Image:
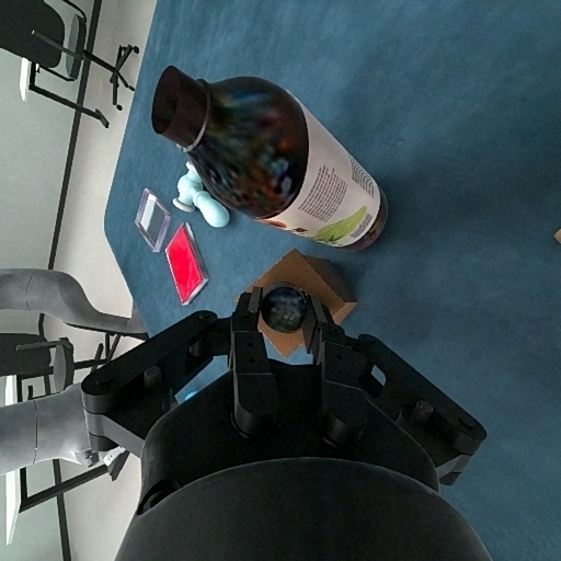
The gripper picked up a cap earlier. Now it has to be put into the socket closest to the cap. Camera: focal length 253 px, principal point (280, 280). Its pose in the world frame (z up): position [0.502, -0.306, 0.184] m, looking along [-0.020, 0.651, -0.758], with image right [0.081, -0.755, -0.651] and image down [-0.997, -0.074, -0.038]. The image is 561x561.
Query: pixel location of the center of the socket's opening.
(288, 309)
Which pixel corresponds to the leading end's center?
(282, 302)
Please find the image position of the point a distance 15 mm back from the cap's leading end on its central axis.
(283, 309)
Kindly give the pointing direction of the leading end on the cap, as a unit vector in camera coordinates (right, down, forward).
[-0.03, -0.19, 0.98]
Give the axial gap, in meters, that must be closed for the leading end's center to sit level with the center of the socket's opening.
Can't tell exactly when looking along the axis: roughly 0.0000 to 0.0090 m. A side view would settle it.
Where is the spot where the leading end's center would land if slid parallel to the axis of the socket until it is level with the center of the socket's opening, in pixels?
(282, 302)
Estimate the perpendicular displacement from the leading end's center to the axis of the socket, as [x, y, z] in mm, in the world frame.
[-4.7, -3.8, -2.6]
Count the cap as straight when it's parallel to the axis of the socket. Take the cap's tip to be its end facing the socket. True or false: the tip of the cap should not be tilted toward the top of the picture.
True
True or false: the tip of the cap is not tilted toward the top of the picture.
False
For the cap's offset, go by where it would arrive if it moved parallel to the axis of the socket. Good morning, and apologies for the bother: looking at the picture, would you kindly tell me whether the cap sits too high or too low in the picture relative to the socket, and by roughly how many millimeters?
Too high, by 5.1 mm
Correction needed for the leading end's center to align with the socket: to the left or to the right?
right
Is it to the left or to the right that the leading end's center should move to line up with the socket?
right
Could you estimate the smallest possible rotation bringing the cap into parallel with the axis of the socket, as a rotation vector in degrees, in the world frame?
[-4, 11, 9]
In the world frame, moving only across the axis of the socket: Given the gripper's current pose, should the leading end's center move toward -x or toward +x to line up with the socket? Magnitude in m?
0.0047 m -x
